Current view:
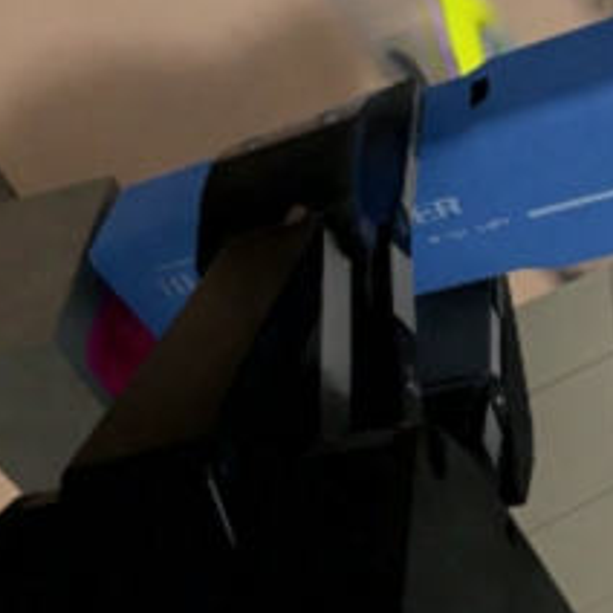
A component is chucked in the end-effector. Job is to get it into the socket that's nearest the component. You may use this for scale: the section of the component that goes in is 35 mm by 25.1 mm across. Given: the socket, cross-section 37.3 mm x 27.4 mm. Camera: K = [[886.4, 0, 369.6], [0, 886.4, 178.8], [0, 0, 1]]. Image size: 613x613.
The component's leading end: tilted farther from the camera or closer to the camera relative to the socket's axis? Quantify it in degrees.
10 degrees farther

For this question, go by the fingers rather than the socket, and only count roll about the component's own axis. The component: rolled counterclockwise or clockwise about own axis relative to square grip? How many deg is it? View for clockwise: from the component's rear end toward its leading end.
0 degrees

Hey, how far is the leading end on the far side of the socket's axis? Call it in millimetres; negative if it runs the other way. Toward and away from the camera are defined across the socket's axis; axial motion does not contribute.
-2

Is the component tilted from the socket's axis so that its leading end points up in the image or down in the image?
down

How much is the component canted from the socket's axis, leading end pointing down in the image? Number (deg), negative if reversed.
2
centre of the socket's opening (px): [143, 364]
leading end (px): [142, 271]
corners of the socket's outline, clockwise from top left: [120, 268], [186, 368], [166, 460], [90, 359]
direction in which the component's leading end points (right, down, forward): [-0.90, 0.26, 0.36]
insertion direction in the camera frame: [-0.96, 0.22, 0.19]
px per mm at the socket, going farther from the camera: 2.0
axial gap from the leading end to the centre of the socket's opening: 5 mm
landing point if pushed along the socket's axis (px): [123, 276]
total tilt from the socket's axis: 11 degrees
